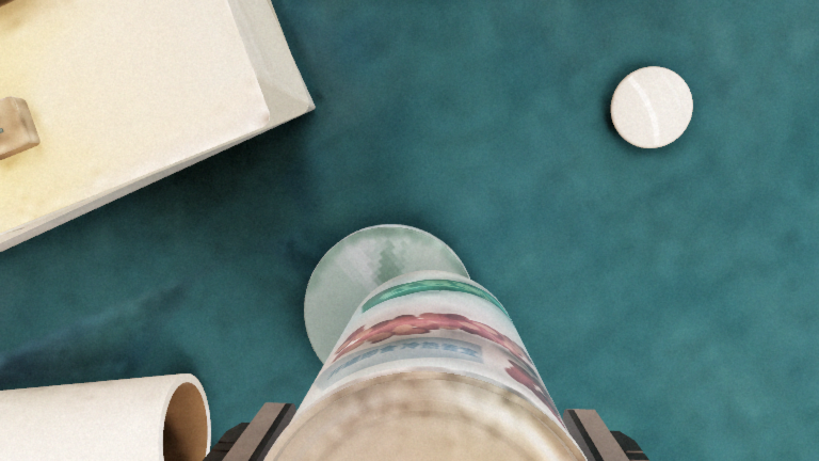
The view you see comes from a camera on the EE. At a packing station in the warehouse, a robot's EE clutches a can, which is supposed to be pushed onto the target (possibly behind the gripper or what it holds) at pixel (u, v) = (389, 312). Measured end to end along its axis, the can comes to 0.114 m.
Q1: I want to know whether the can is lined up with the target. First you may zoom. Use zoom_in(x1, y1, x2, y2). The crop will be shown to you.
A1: zoom_in(220, 1, 680, 461)
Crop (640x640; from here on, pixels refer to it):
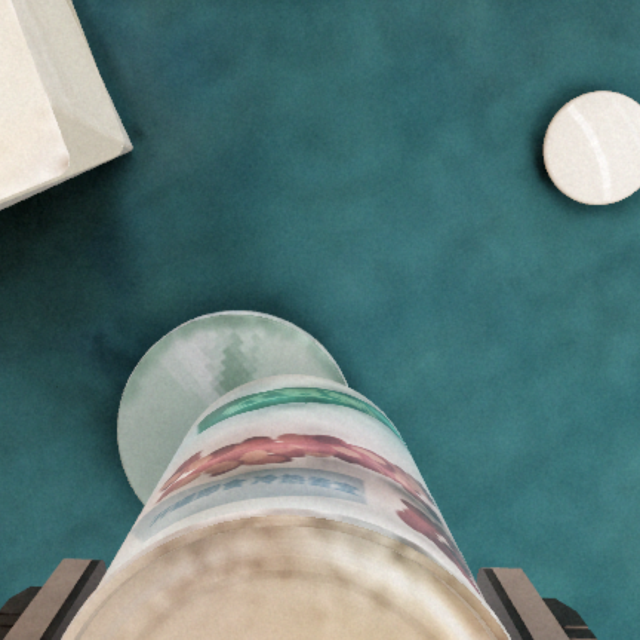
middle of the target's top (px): (236, 433)
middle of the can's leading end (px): (293, 496)
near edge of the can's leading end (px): (309, 375)
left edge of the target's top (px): (116, 417)
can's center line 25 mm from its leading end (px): (292, 528)
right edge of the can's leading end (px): (415, 513)
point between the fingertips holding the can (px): (288, 617)
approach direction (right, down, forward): [0.04, -0.10, 0.99]
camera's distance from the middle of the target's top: 23.3 cm
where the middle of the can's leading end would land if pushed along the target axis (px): (293, 484)
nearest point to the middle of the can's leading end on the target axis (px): (233, 443)
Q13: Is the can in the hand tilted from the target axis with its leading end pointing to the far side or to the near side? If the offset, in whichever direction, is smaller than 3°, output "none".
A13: none
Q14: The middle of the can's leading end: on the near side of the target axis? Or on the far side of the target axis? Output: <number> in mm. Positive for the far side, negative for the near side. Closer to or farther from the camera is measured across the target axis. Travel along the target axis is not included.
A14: 12.0
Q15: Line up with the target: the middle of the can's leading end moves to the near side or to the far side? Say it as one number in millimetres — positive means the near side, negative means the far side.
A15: 12.0
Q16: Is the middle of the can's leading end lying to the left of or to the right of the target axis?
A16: right
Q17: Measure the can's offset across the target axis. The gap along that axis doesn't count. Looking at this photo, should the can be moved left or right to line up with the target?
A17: It should be moved left.
